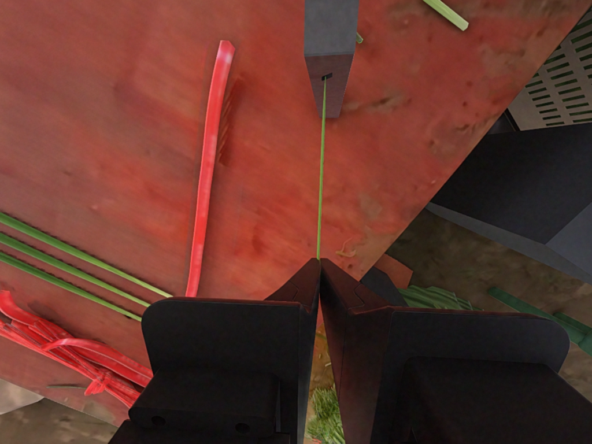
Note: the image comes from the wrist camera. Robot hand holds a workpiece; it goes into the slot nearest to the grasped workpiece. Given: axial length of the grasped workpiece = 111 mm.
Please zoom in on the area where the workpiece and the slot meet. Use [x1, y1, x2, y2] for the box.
[250, 50, 360, 160]
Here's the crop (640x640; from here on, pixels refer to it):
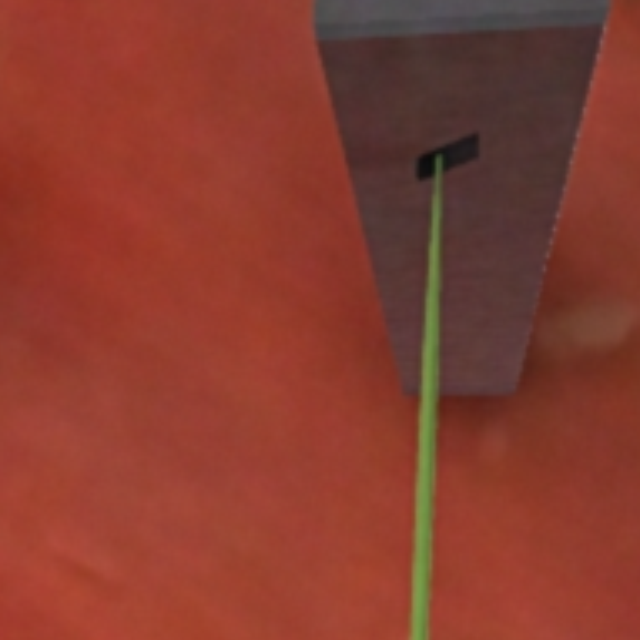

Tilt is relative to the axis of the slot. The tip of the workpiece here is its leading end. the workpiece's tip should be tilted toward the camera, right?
yes

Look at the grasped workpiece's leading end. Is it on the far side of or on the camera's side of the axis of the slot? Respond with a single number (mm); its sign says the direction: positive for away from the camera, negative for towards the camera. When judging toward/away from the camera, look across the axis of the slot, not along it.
-2.3

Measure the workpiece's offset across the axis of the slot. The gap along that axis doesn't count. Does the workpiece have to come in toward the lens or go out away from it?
out

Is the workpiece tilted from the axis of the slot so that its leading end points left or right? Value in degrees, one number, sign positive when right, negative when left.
0

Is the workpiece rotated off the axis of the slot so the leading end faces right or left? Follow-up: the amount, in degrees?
0°
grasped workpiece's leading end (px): (438, 154)
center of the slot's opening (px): (445, 158)
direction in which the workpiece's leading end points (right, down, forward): [0.01, -0.97, -0.23]

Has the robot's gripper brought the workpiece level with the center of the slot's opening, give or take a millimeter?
yes
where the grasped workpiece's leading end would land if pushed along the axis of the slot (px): (439, 146)
